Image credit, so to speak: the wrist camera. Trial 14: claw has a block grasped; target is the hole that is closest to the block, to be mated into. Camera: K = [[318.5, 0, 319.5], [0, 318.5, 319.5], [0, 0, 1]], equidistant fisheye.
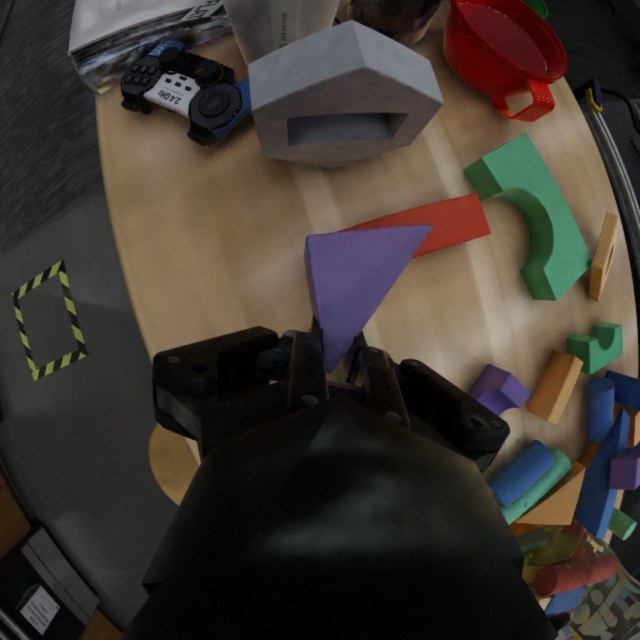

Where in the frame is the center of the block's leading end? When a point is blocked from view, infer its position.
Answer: (365,238)
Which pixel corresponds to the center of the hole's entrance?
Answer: (345,128)
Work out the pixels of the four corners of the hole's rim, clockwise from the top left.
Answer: (286,118), (409,112), (392,138), (288,146)
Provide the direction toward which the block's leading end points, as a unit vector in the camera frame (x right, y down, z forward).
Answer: [-0.16, -0.99, 0.06]
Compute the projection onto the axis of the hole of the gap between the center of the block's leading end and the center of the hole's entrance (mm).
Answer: 76.1 mm
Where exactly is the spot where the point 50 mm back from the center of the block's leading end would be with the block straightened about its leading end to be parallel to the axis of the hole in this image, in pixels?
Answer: (376,319)
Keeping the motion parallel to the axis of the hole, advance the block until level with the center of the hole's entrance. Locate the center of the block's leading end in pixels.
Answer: (345,128)
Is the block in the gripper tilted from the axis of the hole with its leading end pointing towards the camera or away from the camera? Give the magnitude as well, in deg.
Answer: Away, 9 degrees
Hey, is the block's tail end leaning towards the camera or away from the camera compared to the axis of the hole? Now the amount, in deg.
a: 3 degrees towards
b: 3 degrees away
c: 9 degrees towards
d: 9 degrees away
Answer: c
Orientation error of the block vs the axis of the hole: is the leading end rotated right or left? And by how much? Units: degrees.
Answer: Left, 3 degrees
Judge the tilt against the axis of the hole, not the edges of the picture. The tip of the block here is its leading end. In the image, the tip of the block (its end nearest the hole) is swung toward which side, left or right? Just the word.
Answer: left
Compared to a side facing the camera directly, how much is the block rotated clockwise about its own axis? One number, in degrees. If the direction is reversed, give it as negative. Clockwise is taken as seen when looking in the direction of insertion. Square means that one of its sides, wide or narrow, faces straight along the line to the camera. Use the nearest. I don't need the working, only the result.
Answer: 16
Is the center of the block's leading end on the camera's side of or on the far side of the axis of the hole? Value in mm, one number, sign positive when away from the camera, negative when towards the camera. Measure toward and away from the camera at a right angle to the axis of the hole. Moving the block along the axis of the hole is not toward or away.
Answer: 0.0
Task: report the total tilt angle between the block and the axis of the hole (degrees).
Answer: 9 degrees
